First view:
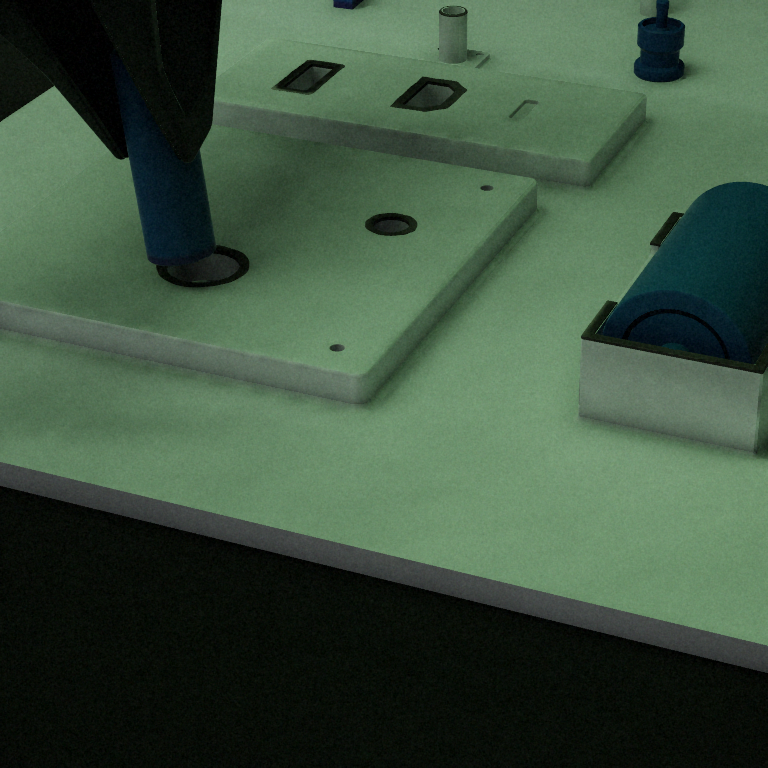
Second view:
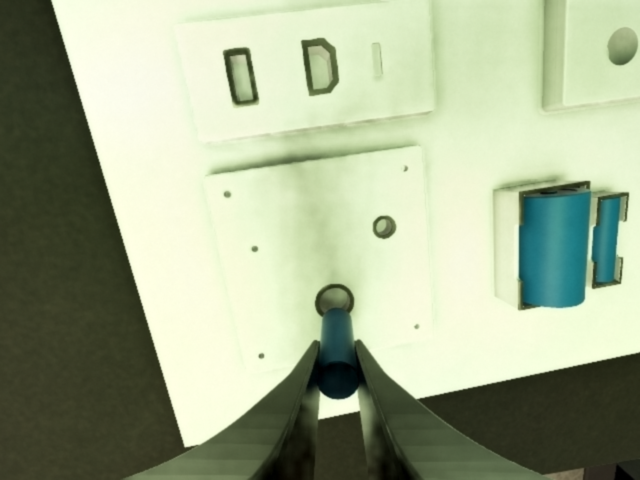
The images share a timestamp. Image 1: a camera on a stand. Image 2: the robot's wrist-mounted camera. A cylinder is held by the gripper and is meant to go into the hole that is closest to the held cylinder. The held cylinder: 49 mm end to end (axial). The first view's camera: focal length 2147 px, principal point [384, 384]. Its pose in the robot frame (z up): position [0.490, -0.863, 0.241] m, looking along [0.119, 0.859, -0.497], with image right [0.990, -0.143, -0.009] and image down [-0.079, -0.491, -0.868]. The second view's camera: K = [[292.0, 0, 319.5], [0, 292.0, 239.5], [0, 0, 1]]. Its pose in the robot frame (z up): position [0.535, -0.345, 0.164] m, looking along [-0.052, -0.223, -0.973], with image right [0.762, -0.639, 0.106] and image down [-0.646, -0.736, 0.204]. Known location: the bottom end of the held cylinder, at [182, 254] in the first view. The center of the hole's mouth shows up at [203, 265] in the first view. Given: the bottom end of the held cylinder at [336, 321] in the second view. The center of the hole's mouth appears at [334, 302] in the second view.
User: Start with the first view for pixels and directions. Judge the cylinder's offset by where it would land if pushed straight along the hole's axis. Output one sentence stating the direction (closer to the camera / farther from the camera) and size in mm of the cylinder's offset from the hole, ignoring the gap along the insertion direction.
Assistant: The cylinder is 6 mm closer to the camera.
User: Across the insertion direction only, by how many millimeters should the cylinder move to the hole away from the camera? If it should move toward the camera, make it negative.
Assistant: +6 mm
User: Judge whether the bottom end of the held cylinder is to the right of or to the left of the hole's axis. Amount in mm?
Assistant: left, 5 mm
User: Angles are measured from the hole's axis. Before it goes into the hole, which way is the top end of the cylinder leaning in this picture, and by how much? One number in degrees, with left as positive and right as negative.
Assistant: 6.2°
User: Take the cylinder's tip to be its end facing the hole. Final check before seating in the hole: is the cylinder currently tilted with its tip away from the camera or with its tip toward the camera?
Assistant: It is tilted with its tip 6.7° toward the camera.
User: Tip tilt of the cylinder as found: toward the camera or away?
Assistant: As found, the tip is tilted 6.7° toward the camera.
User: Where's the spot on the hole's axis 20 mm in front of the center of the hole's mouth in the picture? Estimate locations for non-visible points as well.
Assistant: [198, 187]
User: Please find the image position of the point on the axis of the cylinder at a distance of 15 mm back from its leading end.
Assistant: [171, 192]
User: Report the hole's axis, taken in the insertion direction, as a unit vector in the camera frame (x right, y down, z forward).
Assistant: [0.01, 0.87, 0.50]
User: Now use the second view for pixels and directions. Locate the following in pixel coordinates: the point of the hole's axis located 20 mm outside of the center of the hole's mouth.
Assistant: [341, 319]
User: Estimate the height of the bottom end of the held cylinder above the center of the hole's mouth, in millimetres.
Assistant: 6 mm
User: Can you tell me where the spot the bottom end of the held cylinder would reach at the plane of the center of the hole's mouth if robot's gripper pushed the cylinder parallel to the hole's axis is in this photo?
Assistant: [335, 315]
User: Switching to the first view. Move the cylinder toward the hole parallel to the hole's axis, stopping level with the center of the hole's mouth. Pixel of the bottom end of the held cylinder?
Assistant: [183, 279]
